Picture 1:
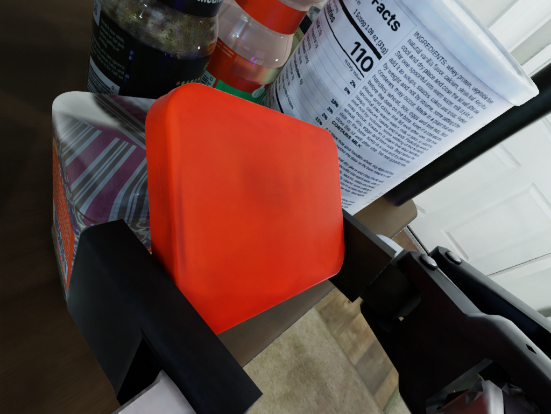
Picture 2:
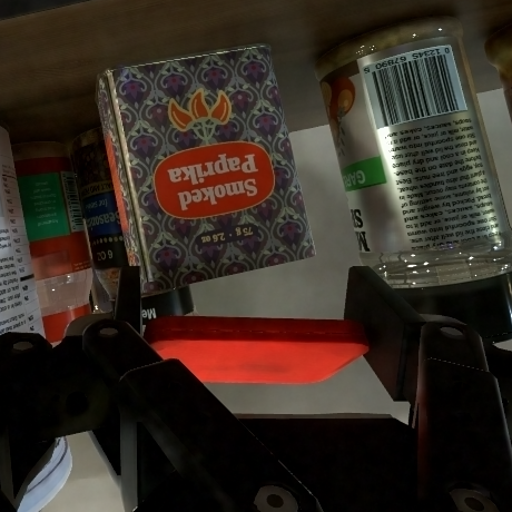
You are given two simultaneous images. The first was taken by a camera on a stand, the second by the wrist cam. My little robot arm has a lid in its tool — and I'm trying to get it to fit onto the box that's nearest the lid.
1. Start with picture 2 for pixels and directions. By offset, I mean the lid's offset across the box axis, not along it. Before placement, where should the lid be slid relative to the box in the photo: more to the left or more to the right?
It should be slid more to the left.

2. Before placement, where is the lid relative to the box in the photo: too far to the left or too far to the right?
It's too far to the right.

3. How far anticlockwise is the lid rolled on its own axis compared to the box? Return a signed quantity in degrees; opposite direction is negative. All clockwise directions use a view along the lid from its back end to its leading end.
-3

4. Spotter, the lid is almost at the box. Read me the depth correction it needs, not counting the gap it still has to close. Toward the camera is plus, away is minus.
-32.3 mm

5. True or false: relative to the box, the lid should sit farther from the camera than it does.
True

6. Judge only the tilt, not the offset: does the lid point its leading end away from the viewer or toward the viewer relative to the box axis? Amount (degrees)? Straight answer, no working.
away, 30°

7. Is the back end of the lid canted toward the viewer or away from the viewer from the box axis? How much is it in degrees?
toward, 30°
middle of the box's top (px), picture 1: (181, 152)
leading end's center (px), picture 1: (264, 206)
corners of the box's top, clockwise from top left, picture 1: (44, 90), (236, 106), (283, 198), (83, 234)
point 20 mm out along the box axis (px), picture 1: (203, 106)
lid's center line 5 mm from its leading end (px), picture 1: (280, 205)
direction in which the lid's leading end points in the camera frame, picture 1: [-0.80, 0.05, 0.60]
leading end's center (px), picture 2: (243, 342)
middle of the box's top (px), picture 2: (219, 270)
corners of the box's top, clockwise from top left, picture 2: (133, 283), (278, 252), (324, 254), (142, 294)
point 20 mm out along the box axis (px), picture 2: (230, 324)
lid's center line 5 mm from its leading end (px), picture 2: (244, 358)
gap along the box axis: 19.7 mm
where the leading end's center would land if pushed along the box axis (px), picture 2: (229, 278)
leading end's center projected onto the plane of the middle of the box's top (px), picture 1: (232, 238)

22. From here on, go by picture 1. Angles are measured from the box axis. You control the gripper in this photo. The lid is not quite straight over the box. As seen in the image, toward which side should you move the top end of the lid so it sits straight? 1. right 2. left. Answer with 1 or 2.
2

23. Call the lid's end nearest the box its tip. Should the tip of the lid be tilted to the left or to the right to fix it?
The tip should be tilted to the right.

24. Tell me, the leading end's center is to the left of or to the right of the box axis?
right

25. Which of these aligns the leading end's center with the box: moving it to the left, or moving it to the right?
left
